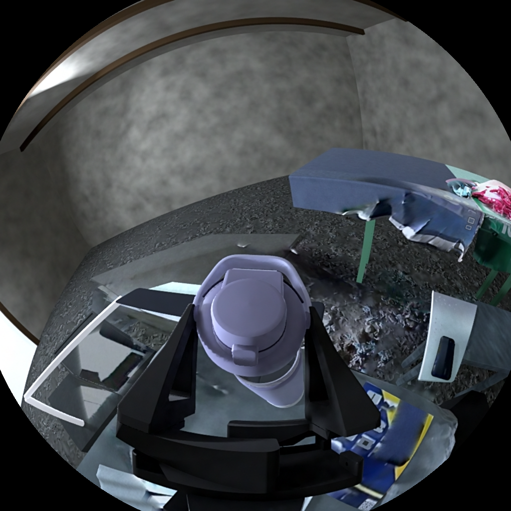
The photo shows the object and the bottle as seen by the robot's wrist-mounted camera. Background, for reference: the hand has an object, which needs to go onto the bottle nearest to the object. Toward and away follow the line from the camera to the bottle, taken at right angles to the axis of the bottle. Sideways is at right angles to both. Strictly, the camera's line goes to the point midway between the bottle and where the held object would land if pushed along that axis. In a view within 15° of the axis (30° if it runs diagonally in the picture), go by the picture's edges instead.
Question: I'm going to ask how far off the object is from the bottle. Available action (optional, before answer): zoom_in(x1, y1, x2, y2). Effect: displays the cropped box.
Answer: zoom_in(170, 270, 330, 430)
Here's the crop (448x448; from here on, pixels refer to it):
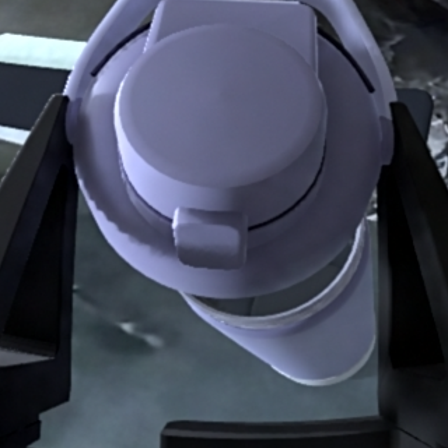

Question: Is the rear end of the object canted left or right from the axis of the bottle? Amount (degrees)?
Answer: Right, 11.6°

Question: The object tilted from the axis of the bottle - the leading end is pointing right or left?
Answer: Left

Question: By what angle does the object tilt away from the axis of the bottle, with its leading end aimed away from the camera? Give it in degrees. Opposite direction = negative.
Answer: 5.3
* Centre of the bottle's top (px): (257, 223)
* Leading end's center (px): (228, 164)
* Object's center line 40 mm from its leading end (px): (225, 62)
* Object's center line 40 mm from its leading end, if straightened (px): (179, 65)
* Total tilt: 12.8°
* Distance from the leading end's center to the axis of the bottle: 1 mm
